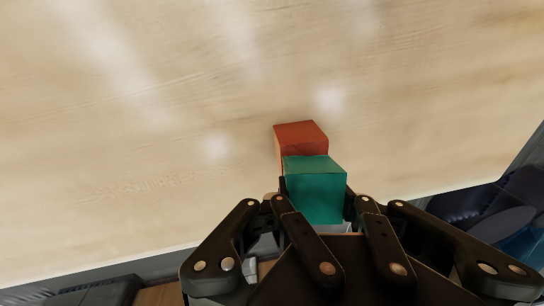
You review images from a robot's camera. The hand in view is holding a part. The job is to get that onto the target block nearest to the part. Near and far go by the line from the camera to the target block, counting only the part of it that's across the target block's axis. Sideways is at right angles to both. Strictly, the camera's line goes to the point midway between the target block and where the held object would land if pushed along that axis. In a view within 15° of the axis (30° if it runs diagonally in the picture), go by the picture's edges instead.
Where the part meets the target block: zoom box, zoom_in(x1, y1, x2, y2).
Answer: zoom_in(230, 110, 350, 230)
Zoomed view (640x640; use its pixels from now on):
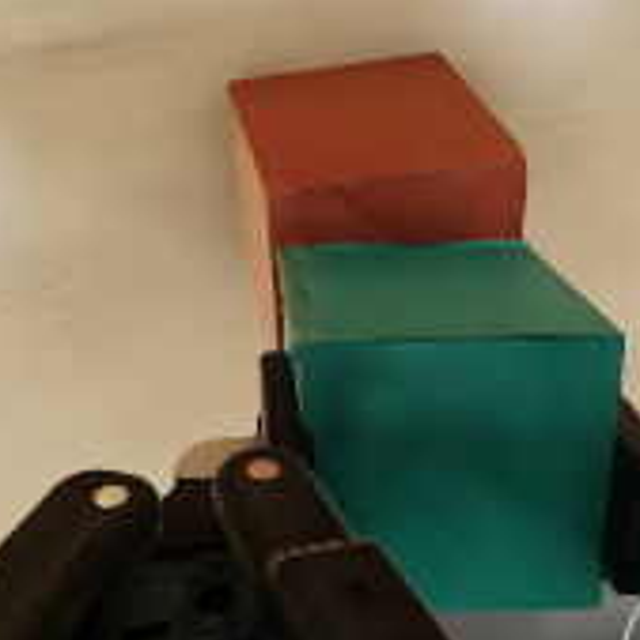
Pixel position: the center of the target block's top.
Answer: [398, 283]
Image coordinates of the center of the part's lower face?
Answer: [400, 356]
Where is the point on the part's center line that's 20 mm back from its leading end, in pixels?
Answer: [421, 402]
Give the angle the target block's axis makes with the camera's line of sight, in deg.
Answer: 40.1 degrees
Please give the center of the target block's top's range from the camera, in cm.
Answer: 19.0 cm
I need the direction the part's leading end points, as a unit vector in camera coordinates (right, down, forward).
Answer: [0.01, -0.26, 0.96]
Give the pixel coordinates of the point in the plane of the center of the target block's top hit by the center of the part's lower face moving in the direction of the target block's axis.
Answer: [380, 310]
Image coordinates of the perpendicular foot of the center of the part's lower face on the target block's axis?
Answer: [420, 327]
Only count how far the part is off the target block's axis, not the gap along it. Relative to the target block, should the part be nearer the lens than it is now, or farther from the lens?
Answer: Nearer
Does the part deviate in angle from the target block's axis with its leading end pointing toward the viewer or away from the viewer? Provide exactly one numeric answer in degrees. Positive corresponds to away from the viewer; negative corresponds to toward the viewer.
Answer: 19.2
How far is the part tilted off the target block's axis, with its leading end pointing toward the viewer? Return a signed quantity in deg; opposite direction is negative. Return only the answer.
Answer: -19.2
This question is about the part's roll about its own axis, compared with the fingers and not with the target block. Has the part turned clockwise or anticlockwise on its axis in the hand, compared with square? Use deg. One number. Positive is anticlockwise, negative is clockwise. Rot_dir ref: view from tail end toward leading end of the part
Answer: 2.0
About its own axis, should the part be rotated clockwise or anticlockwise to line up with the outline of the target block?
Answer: Anticlockwise
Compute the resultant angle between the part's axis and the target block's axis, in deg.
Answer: 19.2 degrees
